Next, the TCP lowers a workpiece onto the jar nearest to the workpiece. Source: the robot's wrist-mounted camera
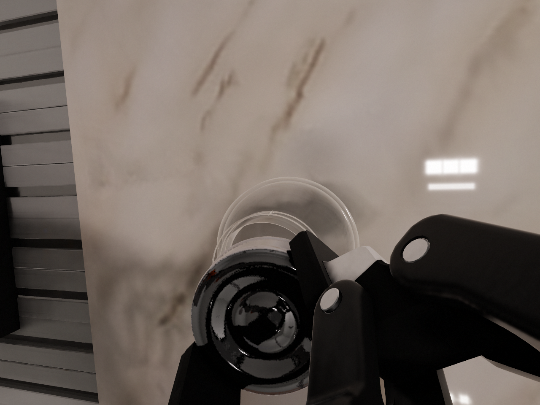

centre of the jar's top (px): [263, 274]
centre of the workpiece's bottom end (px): [270, 306]
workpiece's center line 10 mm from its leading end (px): [265, 319]
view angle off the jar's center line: 24.1°
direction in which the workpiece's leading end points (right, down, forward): [0.14, -0.11, 0.98]
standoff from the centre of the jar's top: 13.9 mm
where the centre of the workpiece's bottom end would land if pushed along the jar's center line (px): [278, 292]
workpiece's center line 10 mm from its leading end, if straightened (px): [262, 318]
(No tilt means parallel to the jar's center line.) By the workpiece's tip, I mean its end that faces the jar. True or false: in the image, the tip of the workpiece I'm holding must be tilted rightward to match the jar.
True
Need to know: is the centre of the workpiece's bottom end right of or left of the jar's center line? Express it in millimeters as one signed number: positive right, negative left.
6.2
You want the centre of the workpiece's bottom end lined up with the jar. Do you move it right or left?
left
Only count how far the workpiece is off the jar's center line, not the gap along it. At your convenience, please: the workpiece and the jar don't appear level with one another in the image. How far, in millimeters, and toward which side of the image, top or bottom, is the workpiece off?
Toward the bottom, 7.2 mm
